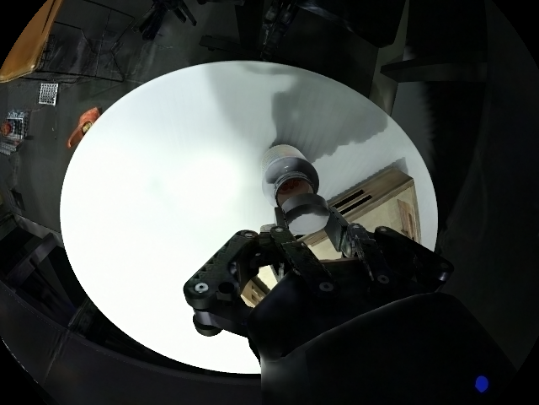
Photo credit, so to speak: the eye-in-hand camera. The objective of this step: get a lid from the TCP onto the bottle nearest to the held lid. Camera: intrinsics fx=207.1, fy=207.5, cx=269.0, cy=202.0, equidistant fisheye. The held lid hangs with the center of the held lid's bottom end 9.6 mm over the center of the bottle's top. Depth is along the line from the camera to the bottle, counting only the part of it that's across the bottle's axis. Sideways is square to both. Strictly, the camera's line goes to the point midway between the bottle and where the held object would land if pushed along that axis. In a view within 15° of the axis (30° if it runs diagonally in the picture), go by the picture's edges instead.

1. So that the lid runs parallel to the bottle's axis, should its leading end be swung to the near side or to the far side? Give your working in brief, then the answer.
If it were straight, the lid would be seen about 31° from end-on
It's seen about 50° from end-on
Its tail end leans 50 - 31 = 19° to the far side, so its leading end points to the near side
Answer: Far side
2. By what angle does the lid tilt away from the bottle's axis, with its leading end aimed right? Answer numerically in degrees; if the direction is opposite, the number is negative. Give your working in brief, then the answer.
Leading end at [304, 210]
10 mm back along its center line: [306, 219]
If it were straight, that would be at [306, 216]
The difference has a component of 2.0 px left
At about 1.26 px/mm, that's 2.0 / 1.26 = 1.6 mm
Its tail end leans asin(1.6 / 10) = 9° that way, so its leading end points right
Answer: 9
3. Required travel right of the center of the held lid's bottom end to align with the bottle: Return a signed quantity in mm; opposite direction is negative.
-2.0
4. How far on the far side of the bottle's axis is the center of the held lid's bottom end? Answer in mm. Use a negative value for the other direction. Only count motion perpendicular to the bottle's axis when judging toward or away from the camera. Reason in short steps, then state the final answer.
Leading end at [304, 210], bottle at [295, 196]
Gap along the axis ≈ 9.6 mm
Pushed straight on, it lands at [301, 205]
Its miss has a component of 10.0 px to the far side
Scale that way ≈ 1.03 px/mm
Offset = 10.0 / 1.03 = 9.7 mm
Answer: 9.7
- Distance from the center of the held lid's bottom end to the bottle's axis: 9.9 mm
